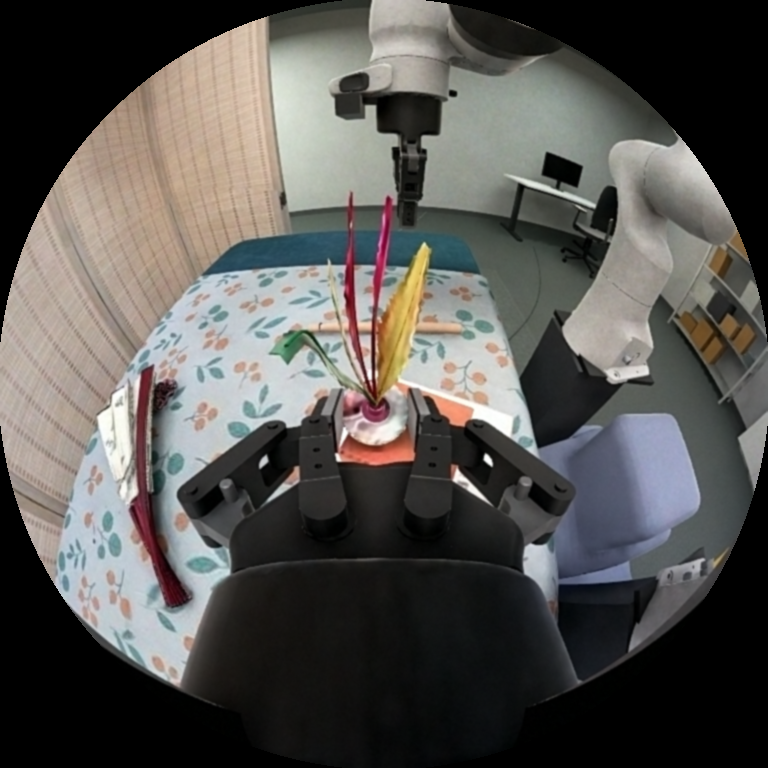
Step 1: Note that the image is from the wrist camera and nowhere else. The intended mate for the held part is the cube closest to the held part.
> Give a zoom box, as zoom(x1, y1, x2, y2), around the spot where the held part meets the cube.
zoom(190, 130, 640, 580)
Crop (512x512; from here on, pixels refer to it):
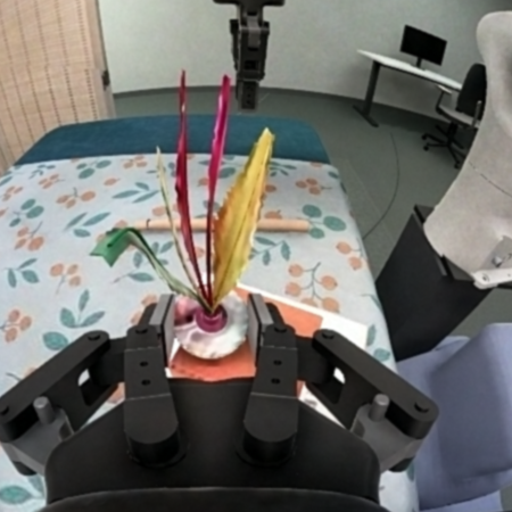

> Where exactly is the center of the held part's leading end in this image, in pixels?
[212, 325]

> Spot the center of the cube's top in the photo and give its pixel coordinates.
[251, 340]

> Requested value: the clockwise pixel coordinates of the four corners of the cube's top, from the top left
[217, 278], [324, 315], [292, 417], [166, 366]

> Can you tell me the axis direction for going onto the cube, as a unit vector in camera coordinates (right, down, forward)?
[0.00, 0.61, 0.79]

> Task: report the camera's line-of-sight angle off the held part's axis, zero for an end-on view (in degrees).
21 degrees

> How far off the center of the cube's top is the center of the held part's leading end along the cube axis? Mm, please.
10.2 mm

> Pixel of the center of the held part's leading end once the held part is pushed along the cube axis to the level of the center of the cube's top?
[213, 334]

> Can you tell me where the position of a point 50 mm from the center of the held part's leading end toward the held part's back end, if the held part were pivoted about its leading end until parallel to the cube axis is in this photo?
[210, 264]

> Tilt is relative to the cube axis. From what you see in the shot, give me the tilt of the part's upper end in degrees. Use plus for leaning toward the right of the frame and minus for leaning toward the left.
2°

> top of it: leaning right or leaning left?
right

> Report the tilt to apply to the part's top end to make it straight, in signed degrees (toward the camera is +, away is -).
-10°

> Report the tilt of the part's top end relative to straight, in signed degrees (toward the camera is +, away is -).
+10°

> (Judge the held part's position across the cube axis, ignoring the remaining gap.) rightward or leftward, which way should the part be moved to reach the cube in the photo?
rightward

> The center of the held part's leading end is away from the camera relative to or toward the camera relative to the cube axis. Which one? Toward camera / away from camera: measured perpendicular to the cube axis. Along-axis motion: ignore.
Away

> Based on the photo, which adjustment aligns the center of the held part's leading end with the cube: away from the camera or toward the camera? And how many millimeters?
Toward, 2.5 mm
